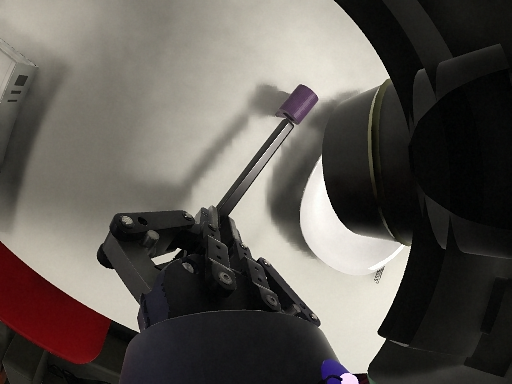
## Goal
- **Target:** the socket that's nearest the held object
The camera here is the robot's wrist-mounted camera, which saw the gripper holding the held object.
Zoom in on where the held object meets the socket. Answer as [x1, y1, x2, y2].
[230, 70, 330, 170]
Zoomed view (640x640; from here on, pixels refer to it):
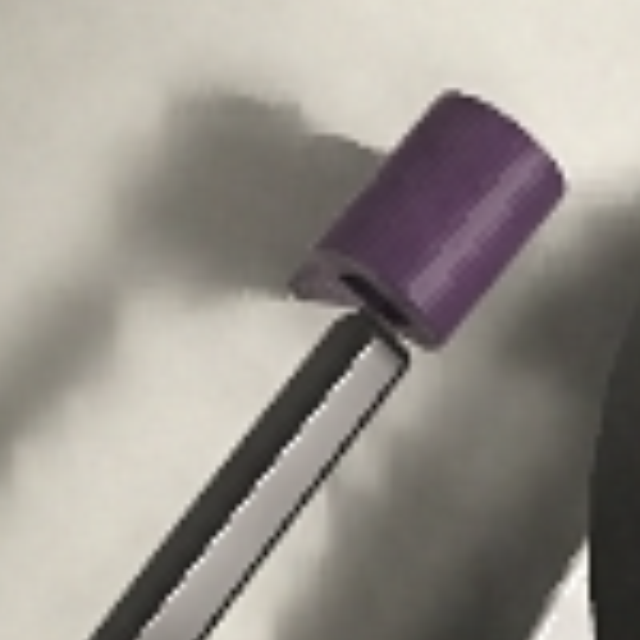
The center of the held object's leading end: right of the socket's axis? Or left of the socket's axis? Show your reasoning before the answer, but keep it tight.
Leading end at (384, 327), socket at (375, 299)
Gap along the axis ≈ 4.1 mm
Pushed straight in, it lands at (403, 304)
Its miss has a component of 25.2 px right
Scale that way ≈ 7.55 px/mm
Offset = 25.2 / 7.55 = 3.3 mm
So: right
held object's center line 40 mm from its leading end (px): (197, 568)
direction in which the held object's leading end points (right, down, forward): [0.61, -0.79, -0.06]
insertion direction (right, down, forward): [0.62, -0.78, -0.12]
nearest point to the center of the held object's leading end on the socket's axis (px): (356, 321)
